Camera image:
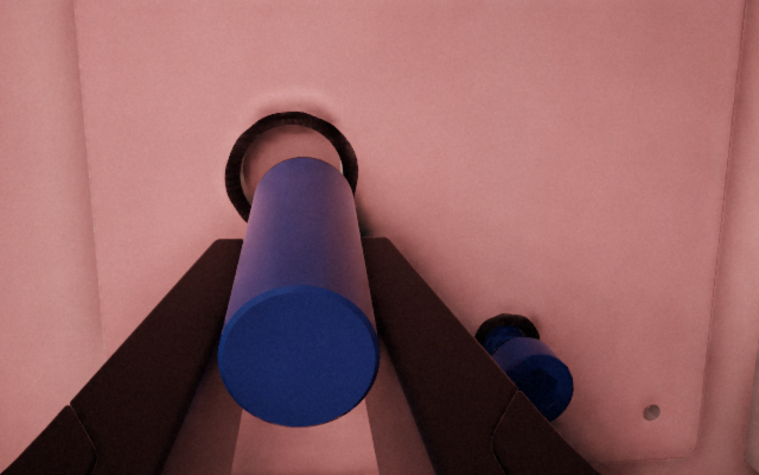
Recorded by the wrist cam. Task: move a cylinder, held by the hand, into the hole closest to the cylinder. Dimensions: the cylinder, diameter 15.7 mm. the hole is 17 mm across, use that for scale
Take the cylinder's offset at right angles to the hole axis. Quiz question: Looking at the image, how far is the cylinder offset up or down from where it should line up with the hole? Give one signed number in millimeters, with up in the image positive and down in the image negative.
-3.2 mm
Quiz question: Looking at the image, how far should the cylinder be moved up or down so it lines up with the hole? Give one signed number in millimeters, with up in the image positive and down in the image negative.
+3.2 mm
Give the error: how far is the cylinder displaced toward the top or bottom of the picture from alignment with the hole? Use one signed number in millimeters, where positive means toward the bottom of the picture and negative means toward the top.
+3.2 mm
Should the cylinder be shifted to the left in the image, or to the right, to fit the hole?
It should be shifted to the left.
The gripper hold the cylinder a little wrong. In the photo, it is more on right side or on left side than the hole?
Right side
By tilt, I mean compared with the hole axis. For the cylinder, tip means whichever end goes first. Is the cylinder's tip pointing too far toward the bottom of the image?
No
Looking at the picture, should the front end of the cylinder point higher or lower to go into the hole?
lower
